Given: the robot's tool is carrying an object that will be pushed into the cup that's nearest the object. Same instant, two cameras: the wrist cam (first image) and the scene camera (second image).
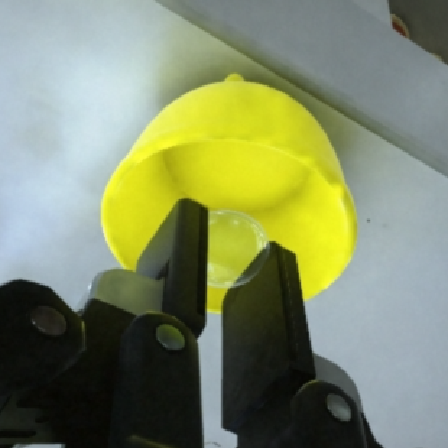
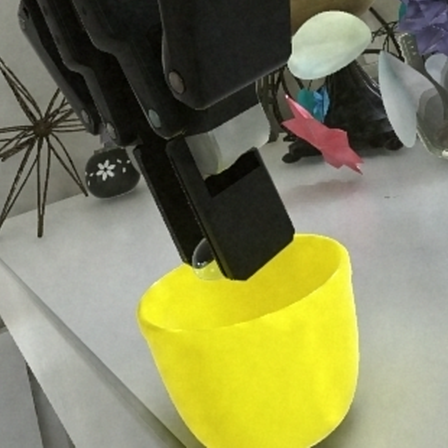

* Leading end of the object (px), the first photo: (224, 241)
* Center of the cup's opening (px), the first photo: (225, 237)
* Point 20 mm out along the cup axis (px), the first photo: (215, 305)
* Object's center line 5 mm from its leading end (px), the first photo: (224, 255)
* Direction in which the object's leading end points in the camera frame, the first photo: [0.04, -0.62, 0.79]
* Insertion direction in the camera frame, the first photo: [0.14, -0.73, 0.67]
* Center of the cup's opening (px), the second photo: (240, 274)
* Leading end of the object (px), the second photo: (230, 262)
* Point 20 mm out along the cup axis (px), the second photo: (221, 201)
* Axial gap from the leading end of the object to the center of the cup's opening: 4.8 mm
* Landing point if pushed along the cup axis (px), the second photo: (235, 280)
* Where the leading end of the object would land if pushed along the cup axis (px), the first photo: (226, 226)
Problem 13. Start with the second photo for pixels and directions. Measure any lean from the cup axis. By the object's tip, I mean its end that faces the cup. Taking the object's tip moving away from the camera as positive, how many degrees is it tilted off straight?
5.0°
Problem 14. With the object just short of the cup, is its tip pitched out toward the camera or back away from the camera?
Back away from the camera
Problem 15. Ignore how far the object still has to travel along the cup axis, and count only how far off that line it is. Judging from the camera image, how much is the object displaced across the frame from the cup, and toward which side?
2.0 mm toward the left
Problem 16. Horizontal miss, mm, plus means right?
-2.0 mm
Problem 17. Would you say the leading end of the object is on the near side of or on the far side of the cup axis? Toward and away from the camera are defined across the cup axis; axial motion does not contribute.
Near side
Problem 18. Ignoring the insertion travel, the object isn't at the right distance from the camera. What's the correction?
Move it farther from the camera.
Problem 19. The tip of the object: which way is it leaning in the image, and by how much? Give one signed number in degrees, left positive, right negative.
-10.1°
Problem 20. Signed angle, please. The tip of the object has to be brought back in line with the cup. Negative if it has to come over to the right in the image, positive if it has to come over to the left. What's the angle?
10.1°
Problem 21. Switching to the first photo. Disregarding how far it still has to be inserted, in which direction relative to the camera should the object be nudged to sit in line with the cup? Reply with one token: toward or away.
away
